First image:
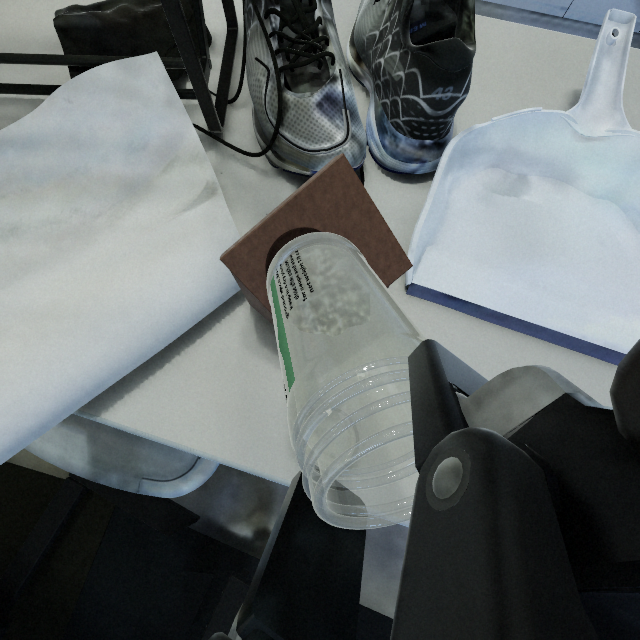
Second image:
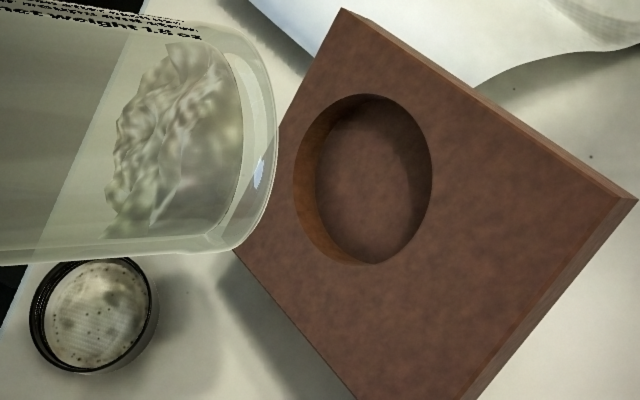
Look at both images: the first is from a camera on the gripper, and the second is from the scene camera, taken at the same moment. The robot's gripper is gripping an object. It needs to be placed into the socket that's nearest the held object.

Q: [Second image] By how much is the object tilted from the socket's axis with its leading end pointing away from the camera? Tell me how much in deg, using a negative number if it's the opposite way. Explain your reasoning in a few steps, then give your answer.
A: Leading end at [222, 140]
30 mm back along its center line: [78, 134]
If it were straight, that would be at [94, 123]
The difference has a component of 18.9 px farther from the camera
At about 2.8 px/mm, that's 18.9 / 2.8 = 6.8 mm
Its rear end leans asin(6.8 / 30) = 13° that way, so its leading end points closer to the camera
=> -13
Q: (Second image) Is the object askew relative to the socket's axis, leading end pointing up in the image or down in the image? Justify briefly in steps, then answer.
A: Leading end at [222, 140]
30 mm back along its center line: [78, 134]
If it were straight, that would be at [94, 123]
The difference has a component of 12.7 px down in the image
At about 5.46 px/mm, that's 12.7 / 5.46 = 2.3 mm
Its rear end leans asin(2.3 / 30) = 4° that way, so its leading end points up in the image
=> up
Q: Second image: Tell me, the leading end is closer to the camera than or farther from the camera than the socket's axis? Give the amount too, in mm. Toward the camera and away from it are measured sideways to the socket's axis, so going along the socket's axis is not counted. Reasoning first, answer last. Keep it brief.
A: The second image: leading end at [222, 140], socket at [356, 179]
The first image: leading end at [316, 279], socket at [304, 267]
Let g be the gap along the axis, d the offset away from the second image's camera, and s the offset downward in the second image
s ≈ -5.9 mm
In the second image it looks 29.6 mm out along the axis: 0.6 g + 0.8 d + 0.02 s = 29.6
In the first image it looks 0.2 mm across the axis (right is positive): -0.9 d + 0.43 s = 0.2
Solving: g = 53.6 mm, d = -3.0 mm
=> 3.0 mm closer
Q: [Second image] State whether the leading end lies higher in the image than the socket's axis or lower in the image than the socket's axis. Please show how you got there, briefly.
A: Leading end at [222, 140], socket at [356, 179]
Gap along the axis ≈ 53.6 mm
Pushed straight in, it lands at [367, 160]
Its miss has a component of 20.7 px up in the image
Scale that way ≈ 3.51 px/mm
Offset = 20.7 / 3.51 = 5.9 mm
=> higher
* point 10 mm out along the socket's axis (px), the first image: [307, 270]
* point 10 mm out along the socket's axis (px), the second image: [334, 177]
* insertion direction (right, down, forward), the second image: [0.64, 0.03, 0.76]
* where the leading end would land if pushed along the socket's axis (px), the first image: [297, 259]
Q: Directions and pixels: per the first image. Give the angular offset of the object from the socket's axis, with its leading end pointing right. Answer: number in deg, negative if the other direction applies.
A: 1
